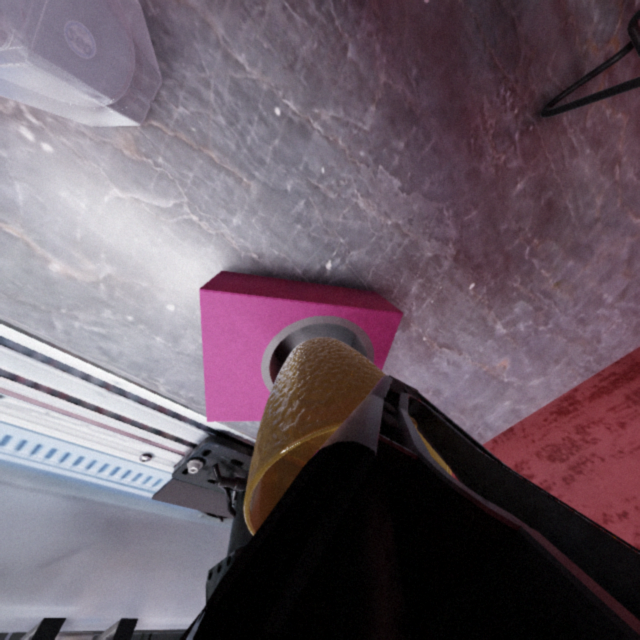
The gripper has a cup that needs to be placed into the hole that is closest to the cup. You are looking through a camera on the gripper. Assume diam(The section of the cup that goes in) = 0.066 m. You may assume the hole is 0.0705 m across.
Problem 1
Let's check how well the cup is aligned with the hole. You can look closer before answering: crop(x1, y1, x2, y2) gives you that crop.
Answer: crop(190, 300, 380, 490)
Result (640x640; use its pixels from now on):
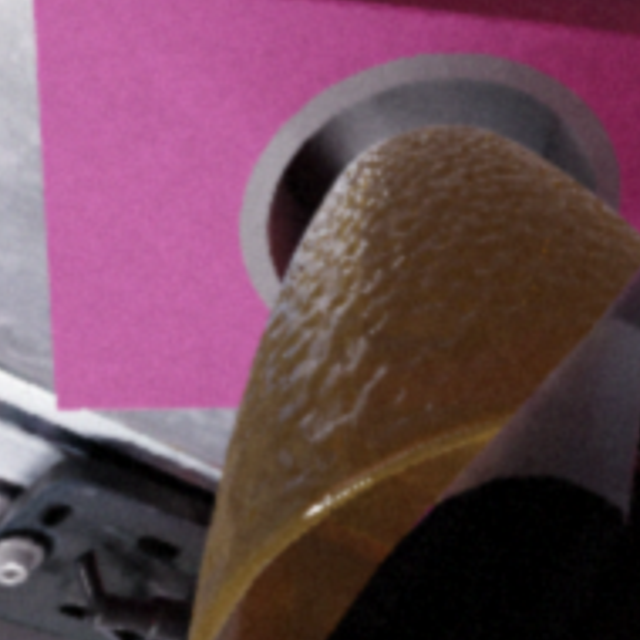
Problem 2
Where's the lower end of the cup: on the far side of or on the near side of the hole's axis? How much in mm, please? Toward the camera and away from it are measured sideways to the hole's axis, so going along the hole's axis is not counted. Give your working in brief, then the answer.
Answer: Leading end at x=439, y=231, hole at x=438, y=227
Gap along the axis ≈ 3.0 mm
Pushed straight in, it lands at x=437, y=221
Its miss has a component of 5.2 px to the near side
Scale that way ≈ 3.73 px/mm
Offset = 5.2 / 3.73 = 1.4 mm
Final answer: 1.4 mm to the near side
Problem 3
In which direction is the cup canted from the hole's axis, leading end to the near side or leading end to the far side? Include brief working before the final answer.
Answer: If it were straight, the cup would be seen about 40° from end-on
It's seen about 35° from end-on
Its rear end leans 40 - 35 = 5° to the near side, so its leading end points to the far side
Final answer: far side
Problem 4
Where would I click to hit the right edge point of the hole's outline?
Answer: x=596, y=184
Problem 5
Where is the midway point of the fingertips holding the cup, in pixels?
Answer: x=550, y=533
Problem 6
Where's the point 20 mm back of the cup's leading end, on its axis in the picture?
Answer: x=455, y=293
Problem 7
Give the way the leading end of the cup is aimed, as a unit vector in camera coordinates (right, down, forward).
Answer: [-0.14, -0.35, 0.93]
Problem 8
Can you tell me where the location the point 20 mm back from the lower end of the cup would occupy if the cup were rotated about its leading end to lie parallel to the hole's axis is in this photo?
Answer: x=457, y=301
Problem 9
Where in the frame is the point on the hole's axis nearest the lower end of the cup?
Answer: x=440, y=236
